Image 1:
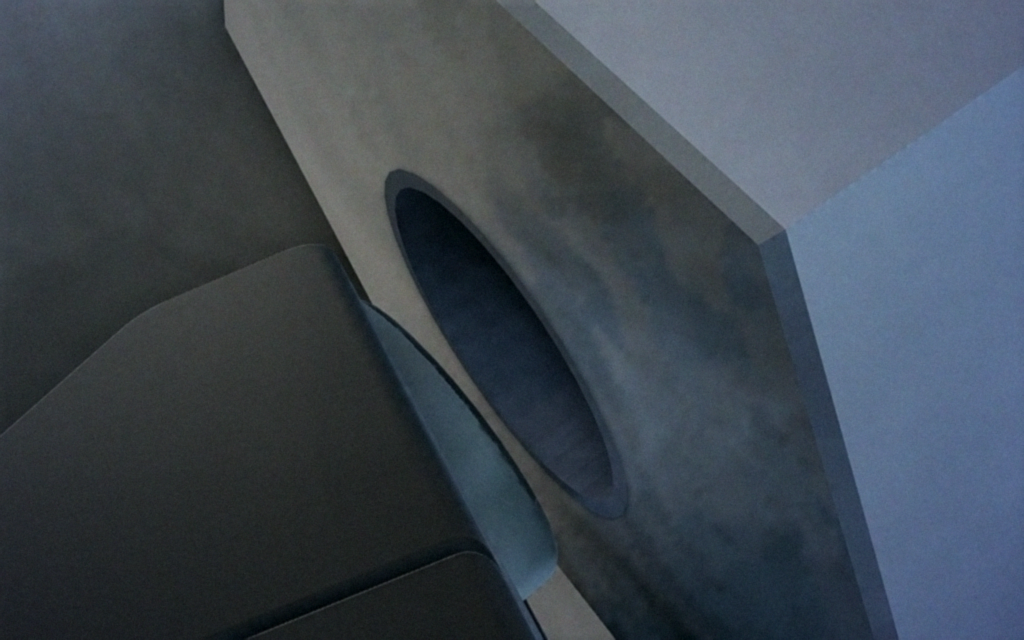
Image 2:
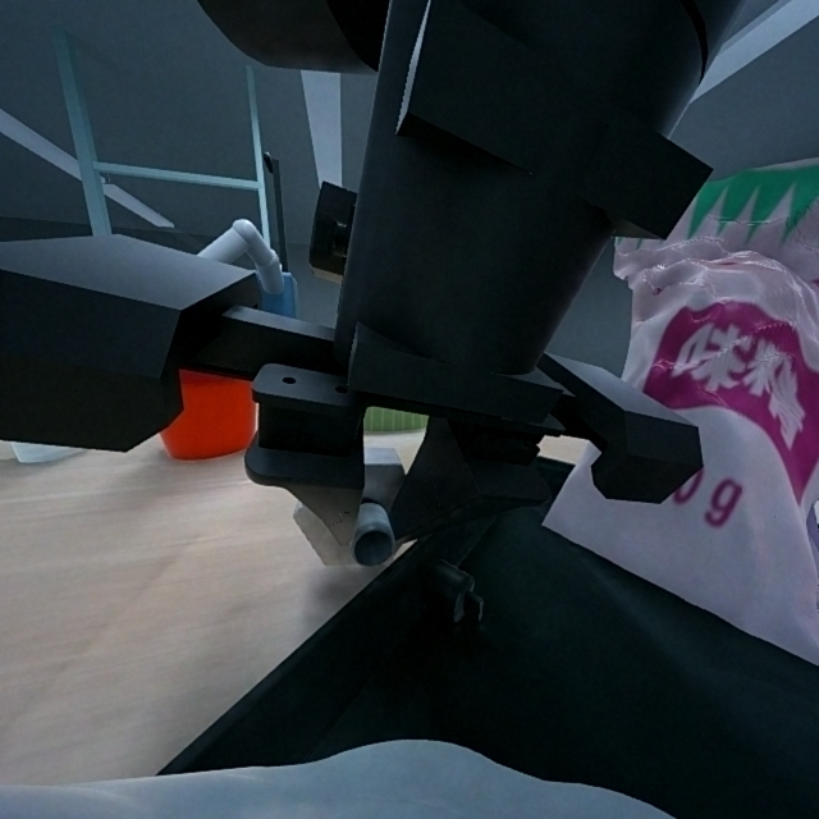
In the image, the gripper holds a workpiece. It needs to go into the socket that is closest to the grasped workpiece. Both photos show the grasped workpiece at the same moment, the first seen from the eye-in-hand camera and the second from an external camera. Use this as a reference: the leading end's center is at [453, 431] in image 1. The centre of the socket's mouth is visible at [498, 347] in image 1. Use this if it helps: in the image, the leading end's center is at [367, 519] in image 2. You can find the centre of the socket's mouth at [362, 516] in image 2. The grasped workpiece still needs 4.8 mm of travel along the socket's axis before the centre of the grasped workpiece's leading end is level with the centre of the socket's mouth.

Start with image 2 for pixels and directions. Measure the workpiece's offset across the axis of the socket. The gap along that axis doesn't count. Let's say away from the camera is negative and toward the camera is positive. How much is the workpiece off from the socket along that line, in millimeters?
+1 mm
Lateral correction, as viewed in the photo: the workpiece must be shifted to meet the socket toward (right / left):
Left
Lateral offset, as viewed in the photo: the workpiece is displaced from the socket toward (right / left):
Right
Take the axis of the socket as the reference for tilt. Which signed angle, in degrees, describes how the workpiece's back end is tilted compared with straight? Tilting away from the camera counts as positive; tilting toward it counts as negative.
-3°
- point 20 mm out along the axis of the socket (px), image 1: [186, 554]
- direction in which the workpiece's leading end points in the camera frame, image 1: [0.76, -0.58, 0.28]
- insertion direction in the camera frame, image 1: [0.81, -0.53, 0.25]
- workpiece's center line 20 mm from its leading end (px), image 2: [373, 546]
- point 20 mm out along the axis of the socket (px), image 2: [365, 543]
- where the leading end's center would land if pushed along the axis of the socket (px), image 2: [367, 514]
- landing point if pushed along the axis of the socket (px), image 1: [522, 384]
